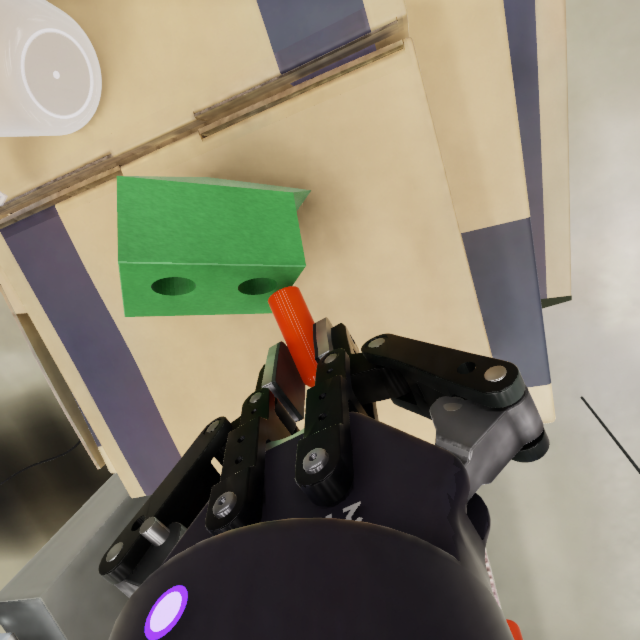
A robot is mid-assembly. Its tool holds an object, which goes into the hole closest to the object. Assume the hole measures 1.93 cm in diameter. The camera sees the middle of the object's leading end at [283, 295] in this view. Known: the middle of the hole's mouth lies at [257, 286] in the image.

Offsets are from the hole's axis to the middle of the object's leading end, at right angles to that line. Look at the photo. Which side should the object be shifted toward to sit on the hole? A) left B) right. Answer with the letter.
A

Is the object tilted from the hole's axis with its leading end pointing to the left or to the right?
left

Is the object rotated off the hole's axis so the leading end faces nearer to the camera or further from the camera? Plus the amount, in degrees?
1.1° further
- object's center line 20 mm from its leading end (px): [299, 330]
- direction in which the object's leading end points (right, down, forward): [-0.40, -0.86, 0.31]
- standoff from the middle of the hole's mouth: 6 mm
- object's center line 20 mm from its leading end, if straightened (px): [289, 333]
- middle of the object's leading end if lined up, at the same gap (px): [259, 298]
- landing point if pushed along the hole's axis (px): [281, 283]
